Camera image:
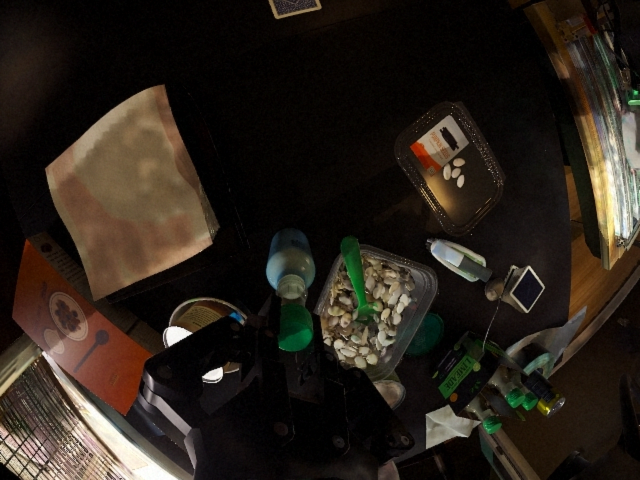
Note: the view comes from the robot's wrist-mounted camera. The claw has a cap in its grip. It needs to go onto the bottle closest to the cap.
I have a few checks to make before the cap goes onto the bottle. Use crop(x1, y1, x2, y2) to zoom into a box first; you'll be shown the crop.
crop(230, 250, 330, 350)
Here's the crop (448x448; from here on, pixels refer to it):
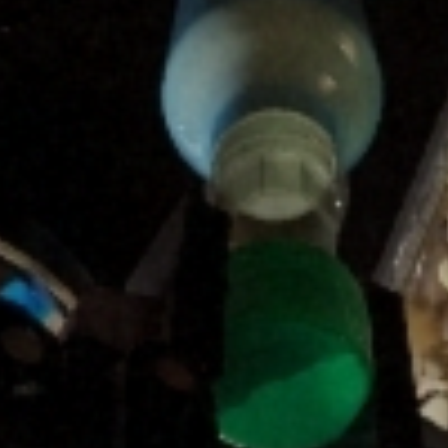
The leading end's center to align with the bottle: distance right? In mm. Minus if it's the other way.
0.7
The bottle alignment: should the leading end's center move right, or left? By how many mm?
Right, 0.7 mm
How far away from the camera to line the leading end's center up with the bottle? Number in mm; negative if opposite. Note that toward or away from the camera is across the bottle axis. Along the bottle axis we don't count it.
4.1
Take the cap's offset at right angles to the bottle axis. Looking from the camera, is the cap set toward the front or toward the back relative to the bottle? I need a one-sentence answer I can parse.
It is set toward the front.
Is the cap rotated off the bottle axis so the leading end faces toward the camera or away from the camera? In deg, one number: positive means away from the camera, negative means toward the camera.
-5
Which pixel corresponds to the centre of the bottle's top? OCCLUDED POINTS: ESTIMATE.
(278, 241)
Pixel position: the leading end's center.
(277, 310)
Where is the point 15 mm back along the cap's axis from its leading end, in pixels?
(279, 373)
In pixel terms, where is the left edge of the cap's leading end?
(191, 312)
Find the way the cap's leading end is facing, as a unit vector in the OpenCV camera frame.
[-0.11, -0.33, 0.94]
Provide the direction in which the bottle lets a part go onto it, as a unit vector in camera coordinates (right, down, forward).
[-0.11, -0.26, 0.96]
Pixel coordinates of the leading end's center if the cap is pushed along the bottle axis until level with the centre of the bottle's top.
(273, 220)
